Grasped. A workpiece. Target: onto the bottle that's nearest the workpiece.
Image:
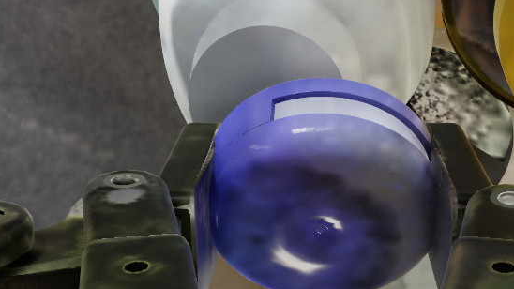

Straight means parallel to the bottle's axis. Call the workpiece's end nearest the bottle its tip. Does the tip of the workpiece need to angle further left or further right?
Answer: Further right
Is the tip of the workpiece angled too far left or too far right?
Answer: Too far left
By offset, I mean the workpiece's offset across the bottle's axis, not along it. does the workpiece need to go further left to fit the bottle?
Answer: yes
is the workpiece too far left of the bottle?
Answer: no
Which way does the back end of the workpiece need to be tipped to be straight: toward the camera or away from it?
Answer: The back end needs to be tipped toward the camera.
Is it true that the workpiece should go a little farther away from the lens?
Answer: No
